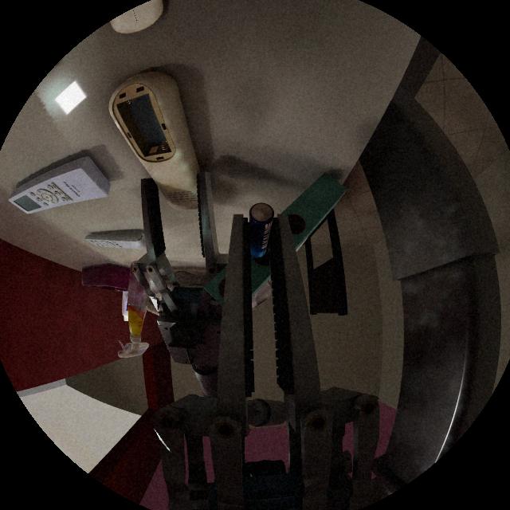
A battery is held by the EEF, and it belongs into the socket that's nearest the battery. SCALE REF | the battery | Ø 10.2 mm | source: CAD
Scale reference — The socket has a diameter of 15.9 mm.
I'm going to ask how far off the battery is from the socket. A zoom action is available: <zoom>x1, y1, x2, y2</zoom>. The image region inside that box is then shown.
<zoom>210, 200, 310, 300</zoom>
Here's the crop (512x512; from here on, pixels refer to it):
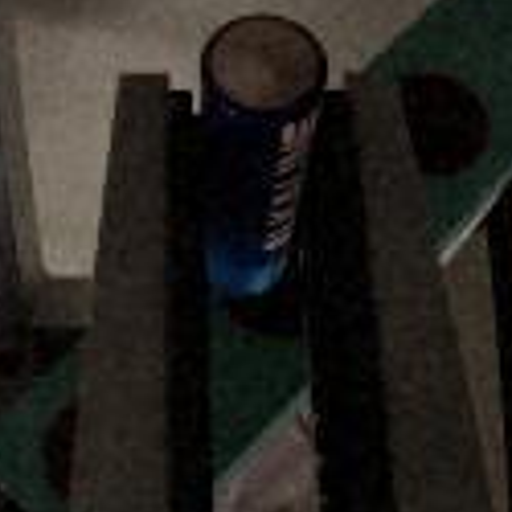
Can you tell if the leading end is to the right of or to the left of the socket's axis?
Left
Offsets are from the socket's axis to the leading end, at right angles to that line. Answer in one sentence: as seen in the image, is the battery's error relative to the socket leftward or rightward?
Its error is leftward.
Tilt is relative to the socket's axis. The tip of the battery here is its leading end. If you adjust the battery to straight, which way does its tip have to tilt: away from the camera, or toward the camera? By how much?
Away from the camera, 3 degrees
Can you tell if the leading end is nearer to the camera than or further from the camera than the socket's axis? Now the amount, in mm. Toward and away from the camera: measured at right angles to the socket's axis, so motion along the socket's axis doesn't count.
3.2 mm nearer
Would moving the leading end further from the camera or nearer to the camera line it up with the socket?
Further
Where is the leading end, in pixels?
(243, 256)
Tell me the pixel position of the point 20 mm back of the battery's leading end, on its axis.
(251, 185)
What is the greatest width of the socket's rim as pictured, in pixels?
117
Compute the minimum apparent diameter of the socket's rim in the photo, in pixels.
111
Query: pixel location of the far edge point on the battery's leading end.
(251, 217)
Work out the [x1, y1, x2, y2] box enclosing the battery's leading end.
[200, 216, 286, 297]
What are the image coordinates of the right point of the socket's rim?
(338, 289)
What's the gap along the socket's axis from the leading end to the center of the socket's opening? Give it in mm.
15.8 mm
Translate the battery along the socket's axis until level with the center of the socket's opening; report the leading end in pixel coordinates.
(238, 292)
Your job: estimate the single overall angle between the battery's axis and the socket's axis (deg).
3
